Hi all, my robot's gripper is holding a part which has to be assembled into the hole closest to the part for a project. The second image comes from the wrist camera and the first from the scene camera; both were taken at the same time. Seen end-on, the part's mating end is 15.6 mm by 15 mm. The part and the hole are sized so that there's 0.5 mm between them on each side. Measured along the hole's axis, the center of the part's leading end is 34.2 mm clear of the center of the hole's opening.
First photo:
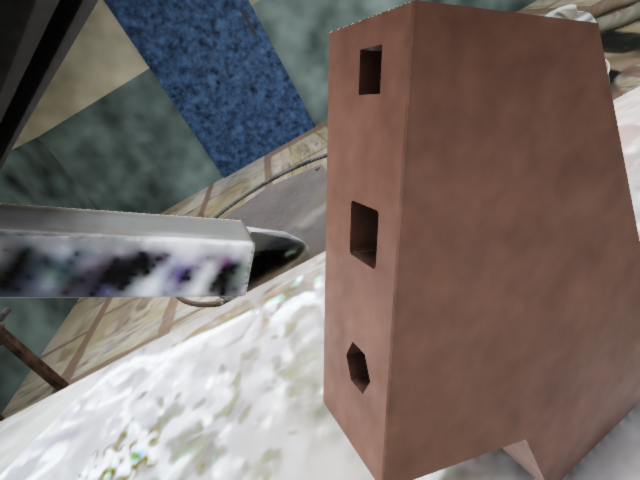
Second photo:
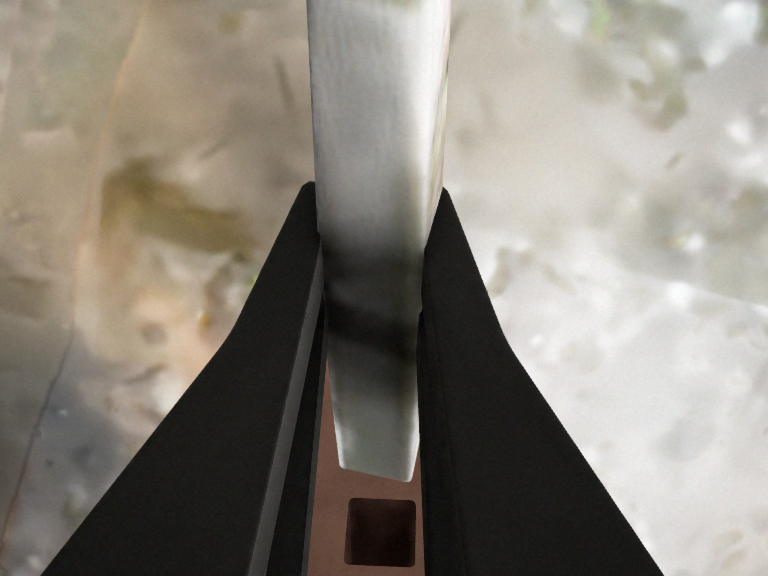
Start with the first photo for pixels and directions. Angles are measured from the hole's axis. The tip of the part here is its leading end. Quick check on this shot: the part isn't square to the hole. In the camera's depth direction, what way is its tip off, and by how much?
Away from the camera, 3°

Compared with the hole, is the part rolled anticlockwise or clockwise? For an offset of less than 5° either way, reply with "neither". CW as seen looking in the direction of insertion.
Clockwise

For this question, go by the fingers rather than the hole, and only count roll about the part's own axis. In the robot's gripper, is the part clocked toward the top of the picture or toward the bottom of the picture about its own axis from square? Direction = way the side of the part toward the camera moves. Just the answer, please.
Down

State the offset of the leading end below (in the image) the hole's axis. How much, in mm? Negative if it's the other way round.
3

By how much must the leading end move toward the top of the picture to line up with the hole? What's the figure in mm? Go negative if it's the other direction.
3

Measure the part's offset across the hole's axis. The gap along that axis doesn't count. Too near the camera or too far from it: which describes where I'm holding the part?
Too far from it.
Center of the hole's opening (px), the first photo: (363, 233)
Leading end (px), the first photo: (245, 257)
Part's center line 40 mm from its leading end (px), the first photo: (66, 252)
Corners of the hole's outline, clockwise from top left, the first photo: (351, 200), (378, 211), (375, 270), (349, 253)
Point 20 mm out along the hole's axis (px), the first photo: (297, 240)
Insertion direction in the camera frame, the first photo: [0.92, -0.10, 0.37]
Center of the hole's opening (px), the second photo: (380, 531)
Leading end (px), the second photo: (382, 442)
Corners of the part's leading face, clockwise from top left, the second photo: (356, 401), (425, 416), (410, 485), (338, 469)
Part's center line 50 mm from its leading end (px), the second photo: (382, 319)
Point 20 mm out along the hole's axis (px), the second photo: (381, 489)
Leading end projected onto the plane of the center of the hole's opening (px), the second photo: (381, 519)
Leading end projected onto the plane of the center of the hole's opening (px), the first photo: (362, 244)

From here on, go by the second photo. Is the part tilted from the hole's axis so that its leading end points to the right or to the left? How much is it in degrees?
Right, 1°

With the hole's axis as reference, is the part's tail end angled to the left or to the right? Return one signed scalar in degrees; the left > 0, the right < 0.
1

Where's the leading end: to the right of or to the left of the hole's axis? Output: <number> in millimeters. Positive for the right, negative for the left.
0
